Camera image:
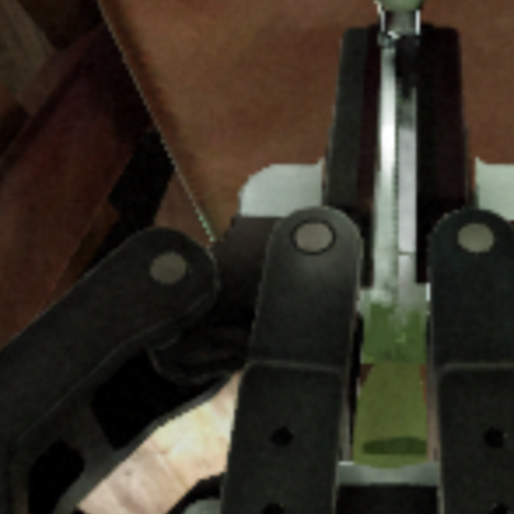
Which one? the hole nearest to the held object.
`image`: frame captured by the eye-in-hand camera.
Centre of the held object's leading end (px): (393, 361)
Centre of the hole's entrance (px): (405, 445)
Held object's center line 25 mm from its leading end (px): (393, 311)
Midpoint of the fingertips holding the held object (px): (401, 66)
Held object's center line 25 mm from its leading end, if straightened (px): (396, 279)
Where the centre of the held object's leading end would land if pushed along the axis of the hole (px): (390, 439)
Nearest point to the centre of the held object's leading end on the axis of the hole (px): (409, 366)
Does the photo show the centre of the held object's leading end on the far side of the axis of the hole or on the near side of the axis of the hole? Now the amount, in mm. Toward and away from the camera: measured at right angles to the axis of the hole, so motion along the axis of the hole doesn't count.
1.9 mm to the far side
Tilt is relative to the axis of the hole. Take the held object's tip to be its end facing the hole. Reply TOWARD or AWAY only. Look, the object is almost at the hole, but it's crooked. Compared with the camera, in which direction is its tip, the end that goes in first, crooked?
AWAY
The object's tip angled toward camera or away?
away
